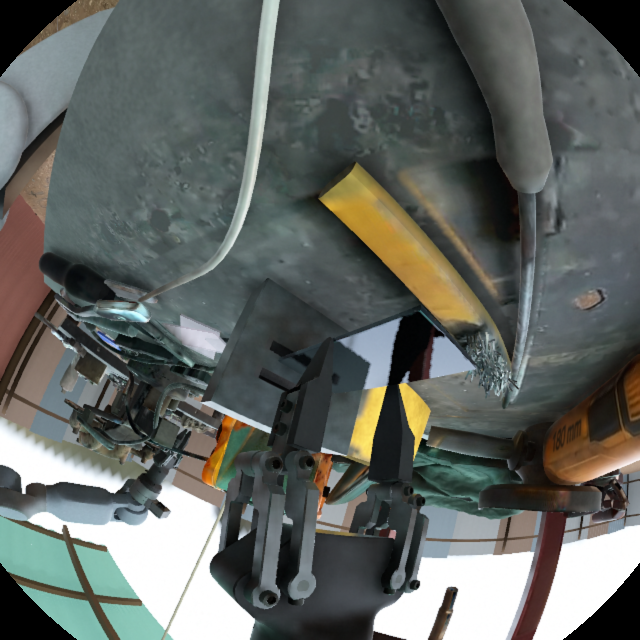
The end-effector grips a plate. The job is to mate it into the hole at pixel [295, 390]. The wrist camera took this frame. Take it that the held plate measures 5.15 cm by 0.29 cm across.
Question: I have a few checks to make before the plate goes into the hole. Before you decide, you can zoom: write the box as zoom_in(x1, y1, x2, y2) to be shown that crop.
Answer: zoom_in(200, 230, 480, 510)
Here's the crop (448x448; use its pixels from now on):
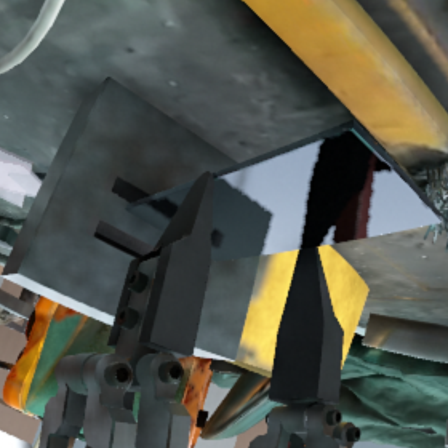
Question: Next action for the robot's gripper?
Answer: Move the plate 7 mm toward the bottom of the picture and 12 mm to the near side. Then push it straight in.
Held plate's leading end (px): (173, 235)
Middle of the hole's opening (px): (153, 256)
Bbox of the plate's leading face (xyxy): [125, 204, 216, 261]
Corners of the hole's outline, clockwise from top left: (99, 219), (205, 273), (201, 288), (93, 236)
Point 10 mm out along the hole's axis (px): (166, 254)
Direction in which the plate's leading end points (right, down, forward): [-0.59, 0.28, 0.75]
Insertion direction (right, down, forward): [-0.59, 0.30, 0.76]
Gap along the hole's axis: 0 mm
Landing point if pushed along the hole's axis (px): (172, 235)
